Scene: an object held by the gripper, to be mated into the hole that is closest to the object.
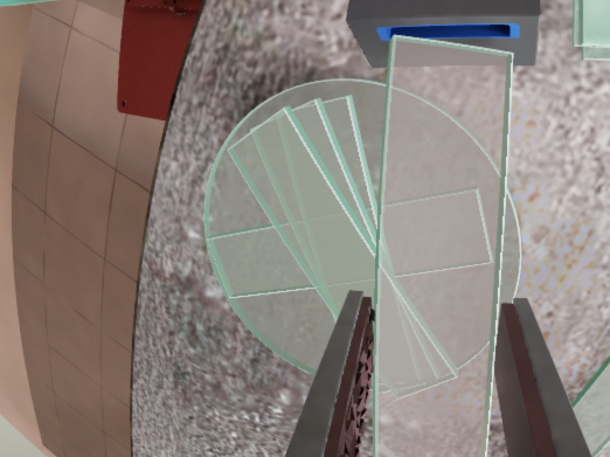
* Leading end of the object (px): (453, 45)
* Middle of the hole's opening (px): (447, 31)
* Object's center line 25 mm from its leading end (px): (446, 148)
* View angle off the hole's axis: 57°
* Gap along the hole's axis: 5 mm
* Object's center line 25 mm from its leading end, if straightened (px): (448, 143)
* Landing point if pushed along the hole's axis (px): (454, 27)

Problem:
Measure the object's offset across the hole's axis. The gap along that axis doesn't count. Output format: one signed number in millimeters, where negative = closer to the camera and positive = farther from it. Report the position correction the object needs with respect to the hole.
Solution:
2

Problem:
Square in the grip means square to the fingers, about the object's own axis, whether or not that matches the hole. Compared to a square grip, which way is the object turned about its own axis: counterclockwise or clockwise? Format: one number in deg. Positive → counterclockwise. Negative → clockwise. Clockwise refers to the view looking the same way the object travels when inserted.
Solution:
-15

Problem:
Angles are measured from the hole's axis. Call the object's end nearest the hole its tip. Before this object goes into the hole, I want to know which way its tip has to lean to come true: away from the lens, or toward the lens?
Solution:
Away from the lens

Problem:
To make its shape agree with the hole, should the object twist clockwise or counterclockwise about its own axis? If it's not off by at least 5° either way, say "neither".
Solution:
Counterclockwise

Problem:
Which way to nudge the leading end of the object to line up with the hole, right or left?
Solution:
Left
